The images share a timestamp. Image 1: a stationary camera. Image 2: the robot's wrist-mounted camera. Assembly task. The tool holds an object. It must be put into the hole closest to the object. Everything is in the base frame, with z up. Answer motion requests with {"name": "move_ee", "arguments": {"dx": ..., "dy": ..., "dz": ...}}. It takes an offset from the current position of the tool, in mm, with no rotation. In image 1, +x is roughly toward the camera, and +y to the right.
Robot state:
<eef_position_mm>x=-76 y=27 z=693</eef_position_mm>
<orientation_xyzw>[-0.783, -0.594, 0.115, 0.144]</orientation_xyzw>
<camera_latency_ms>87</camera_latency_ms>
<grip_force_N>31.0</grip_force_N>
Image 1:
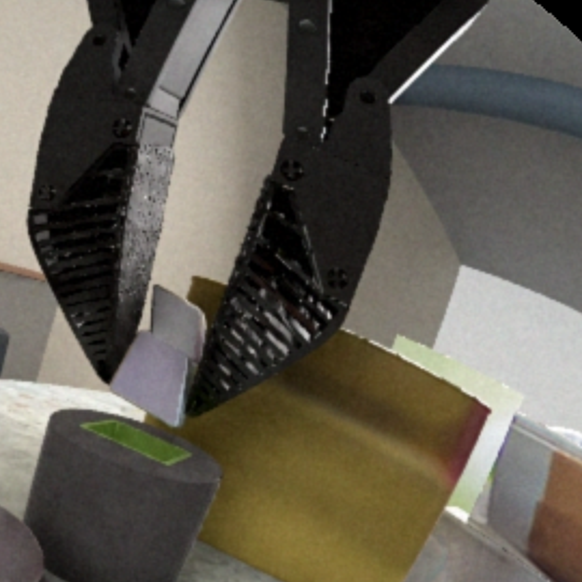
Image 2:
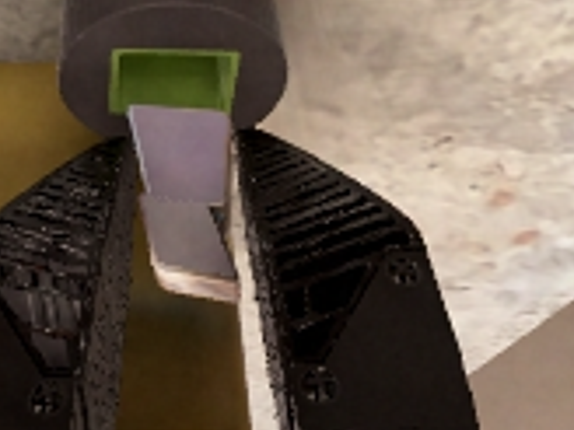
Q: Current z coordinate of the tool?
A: 693 mm

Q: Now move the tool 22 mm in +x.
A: {"name": "move_ee", "arguments": {"dx": 22, "dy": 0, "dz": 0}}

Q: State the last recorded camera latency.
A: 87 ms
